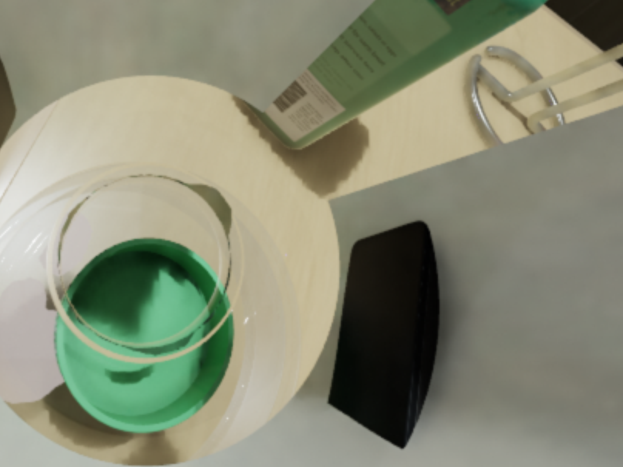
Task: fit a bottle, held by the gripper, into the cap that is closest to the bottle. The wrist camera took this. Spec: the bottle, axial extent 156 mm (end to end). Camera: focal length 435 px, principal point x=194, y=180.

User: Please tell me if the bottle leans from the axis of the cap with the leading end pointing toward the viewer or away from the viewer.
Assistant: away

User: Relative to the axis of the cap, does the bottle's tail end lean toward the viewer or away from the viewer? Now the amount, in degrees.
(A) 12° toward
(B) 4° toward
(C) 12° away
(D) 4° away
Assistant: A

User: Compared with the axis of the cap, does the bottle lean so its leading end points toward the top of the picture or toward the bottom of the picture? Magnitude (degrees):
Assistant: up, 4°

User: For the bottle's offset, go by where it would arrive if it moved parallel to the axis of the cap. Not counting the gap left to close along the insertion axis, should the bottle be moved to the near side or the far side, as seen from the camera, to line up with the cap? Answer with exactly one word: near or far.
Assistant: far

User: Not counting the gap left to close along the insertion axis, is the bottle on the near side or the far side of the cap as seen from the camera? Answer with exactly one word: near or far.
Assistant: near

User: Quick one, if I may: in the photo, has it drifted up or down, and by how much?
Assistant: Up, 21.7 mm
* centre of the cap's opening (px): x=151, y=328
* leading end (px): x=143, y=260
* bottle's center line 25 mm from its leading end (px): x=151, y=257
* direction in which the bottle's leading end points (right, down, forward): [-0.20, 0.20, 0.96]
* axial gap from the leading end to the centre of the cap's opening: 7.5 mm
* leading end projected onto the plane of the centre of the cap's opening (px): x=137, y=263
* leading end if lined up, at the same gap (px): x=159, y=328
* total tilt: 13°
